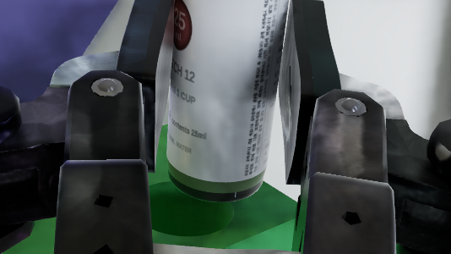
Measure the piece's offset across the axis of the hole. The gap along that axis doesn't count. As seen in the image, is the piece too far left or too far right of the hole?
Too far right
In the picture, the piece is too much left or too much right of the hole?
Too much right
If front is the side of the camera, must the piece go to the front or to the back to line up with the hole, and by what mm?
To the front, 1.1 mm.
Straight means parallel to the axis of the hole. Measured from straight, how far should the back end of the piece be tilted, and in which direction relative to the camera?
2°, away from the camera
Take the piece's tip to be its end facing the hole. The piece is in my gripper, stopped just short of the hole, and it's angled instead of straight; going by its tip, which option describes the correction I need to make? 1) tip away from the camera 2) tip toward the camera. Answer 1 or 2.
2
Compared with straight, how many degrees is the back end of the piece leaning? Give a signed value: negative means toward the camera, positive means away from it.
-2°
